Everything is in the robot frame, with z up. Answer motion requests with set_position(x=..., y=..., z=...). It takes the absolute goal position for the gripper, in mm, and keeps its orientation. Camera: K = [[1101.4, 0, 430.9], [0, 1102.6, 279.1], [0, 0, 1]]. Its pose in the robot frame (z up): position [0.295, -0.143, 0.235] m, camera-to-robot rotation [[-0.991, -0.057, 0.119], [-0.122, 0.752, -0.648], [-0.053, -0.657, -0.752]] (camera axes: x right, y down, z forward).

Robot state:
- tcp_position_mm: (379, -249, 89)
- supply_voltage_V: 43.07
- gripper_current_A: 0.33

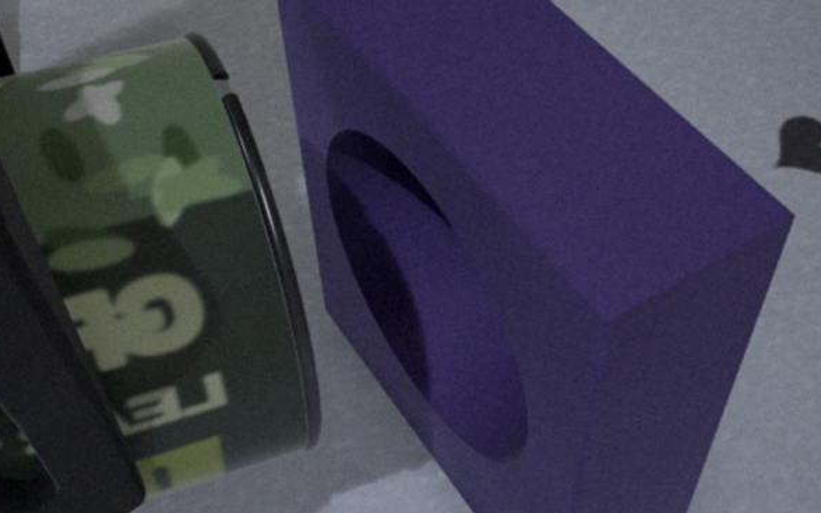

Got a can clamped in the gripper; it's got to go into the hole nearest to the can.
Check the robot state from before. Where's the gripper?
(379, -249, 89)

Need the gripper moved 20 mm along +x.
set_position(x=399, y=-249, z=89)
